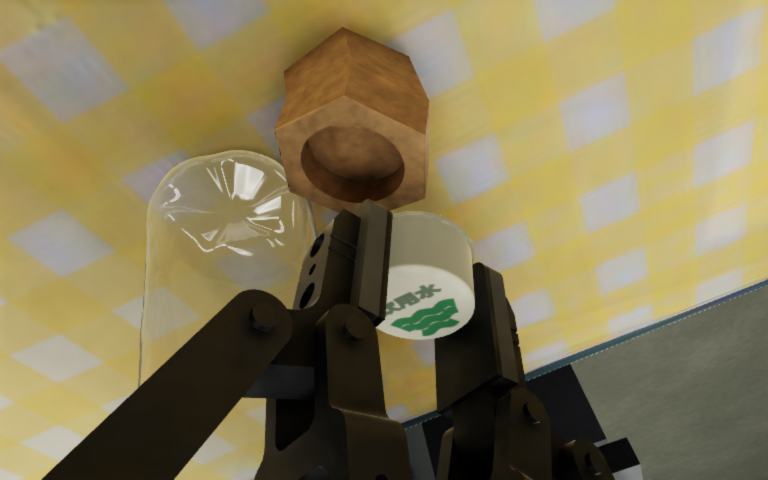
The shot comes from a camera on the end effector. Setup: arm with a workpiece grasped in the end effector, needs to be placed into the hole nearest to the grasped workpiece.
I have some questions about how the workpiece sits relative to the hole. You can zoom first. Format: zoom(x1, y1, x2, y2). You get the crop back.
zoom(220, 20, 620, 420)
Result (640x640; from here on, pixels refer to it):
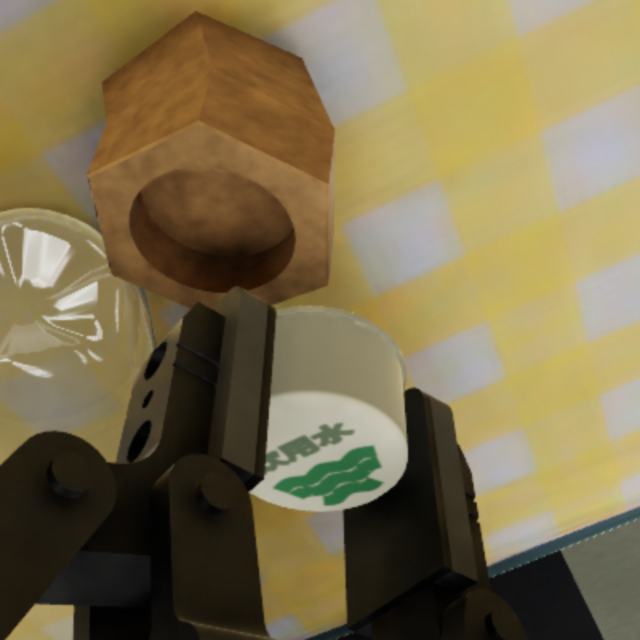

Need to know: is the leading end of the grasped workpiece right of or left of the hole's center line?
right

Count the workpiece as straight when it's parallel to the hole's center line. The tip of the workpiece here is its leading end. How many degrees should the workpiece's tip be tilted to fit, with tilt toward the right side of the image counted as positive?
2°

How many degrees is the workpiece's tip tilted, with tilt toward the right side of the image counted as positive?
-2°

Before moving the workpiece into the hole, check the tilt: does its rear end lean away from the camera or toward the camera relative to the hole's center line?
toward

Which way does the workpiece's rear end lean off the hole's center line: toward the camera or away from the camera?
toward

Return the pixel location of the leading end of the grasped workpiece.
[313, 372]

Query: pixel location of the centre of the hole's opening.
[211, 234]

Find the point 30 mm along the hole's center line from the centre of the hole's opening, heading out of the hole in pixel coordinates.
[184, 352]

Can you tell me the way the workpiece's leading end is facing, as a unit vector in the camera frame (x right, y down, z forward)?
[0.08, -0.72, 0.69]

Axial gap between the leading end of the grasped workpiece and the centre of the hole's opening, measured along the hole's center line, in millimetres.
31 mm

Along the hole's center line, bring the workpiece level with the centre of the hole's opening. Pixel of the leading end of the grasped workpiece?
[327, 246]
